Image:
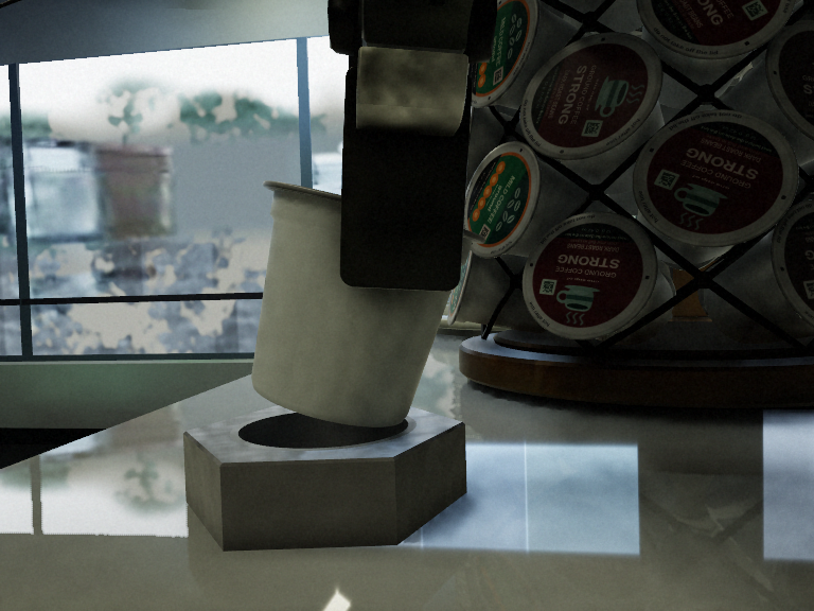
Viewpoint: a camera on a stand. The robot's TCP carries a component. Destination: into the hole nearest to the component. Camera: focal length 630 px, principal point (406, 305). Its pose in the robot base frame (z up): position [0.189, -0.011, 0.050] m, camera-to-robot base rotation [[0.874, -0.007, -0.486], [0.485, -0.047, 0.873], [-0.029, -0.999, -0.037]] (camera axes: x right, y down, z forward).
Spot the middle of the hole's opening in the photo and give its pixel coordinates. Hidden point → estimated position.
(324, 426)

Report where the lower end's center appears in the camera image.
(329, 400)

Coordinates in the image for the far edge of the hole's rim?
(324, 409)

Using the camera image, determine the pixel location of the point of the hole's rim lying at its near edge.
(324, 448)

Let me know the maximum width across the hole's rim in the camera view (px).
170 px

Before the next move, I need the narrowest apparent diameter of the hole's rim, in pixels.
38 px

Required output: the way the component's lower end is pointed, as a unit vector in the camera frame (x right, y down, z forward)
[-0.25, 0.97, 0.08]

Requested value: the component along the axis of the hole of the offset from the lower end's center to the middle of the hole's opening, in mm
6.6 mm

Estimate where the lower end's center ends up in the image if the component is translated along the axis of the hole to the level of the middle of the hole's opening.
(330, 429)

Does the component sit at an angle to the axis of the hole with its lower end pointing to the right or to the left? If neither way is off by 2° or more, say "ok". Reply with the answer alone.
left

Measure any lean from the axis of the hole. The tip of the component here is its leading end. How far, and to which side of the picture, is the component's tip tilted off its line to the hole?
15° to the left

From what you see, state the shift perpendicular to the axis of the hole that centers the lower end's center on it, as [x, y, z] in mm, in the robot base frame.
[-3.1, 2.1, 0.0]

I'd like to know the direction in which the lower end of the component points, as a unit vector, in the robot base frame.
[-0.26, -0.10, -0.96]

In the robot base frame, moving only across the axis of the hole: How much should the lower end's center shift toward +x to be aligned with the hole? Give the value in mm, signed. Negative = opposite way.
-3.1

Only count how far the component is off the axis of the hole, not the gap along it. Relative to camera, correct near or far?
Far

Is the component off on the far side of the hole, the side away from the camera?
No

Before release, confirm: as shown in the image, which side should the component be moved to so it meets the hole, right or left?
Left

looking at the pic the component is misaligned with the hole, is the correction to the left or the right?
to the left

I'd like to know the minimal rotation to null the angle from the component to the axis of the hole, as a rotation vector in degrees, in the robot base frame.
[6, -15, 0]

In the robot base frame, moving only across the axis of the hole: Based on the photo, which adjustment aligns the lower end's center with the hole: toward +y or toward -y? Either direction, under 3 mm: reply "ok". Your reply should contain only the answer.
ok

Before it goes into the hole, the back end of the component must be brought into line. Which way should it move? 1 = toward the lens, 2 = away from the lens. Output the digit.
2

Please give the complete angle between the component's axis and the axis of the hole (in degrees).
16°
